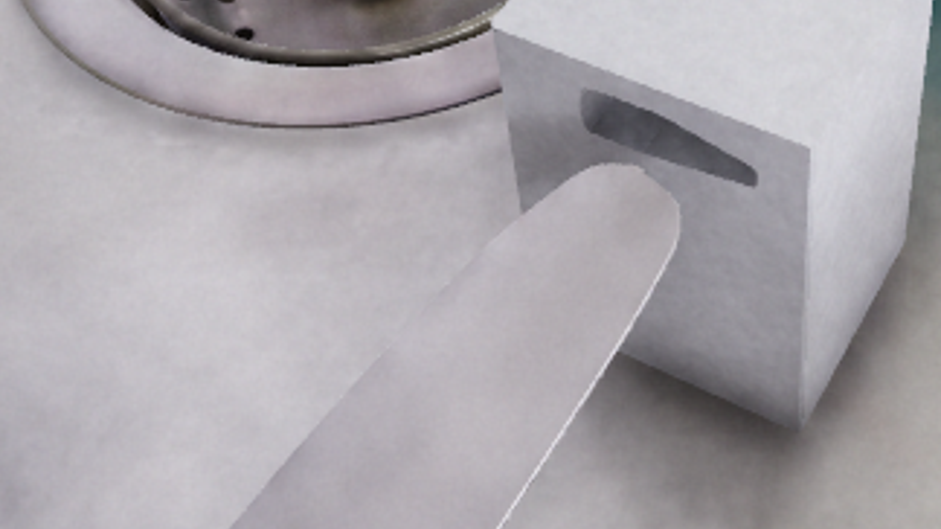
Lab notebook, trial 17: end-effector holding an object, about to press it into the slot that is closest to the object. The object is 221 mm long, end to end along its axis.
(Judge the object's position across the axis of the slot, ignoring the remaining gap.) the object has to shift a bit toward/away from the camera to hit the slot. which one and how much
away, 5 mm
